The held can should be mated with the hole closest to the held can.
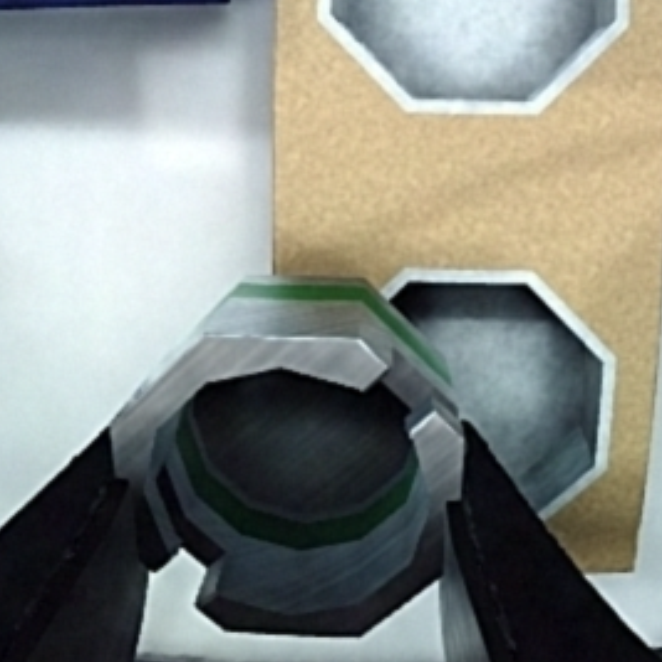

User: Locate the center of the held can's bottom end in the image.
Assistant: (306, 407)

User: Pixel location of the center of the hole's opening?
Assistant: (463, 414)

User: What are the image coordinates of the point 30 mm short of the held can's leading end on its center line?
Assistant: (284, 501)

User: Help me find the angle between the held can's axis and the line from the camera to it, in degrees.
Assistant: 22.9°

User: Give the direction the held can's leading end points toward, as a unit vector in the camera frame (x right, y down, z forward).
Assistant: [-0.03, -0.05, 1.00]

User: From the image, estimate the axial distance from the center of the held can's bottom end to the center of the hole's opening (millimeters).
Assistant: 7.0 mm

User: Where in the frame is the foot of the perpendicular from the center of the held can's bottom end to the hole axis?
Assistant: (464, 431)

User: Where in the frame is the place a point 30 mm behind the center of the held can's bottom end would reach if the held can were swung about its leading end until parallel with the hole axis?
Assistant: (260, 495)

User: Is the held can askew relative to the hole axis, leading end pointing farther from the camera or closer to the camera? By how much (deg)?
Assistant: 0.0°

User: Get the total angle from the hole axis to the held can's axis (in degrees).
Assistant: 5.5°
